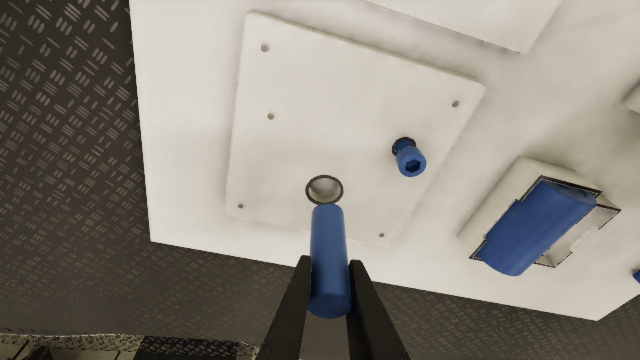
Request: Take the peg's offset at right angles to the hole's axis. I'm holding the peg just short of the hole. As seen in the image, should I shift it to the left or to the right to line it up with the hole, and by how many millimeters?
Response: To the left, 1.3 mm
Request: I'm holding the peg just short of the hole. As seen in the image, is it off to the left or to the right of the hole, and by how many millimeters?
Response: To the right, 1.3 mm
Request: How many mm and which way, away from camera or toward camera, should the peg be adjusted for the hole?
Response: 3.7 mm away from the camera.
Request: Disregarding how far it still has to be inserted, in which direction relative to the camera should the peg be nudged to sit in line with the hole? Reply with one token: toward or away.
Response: away
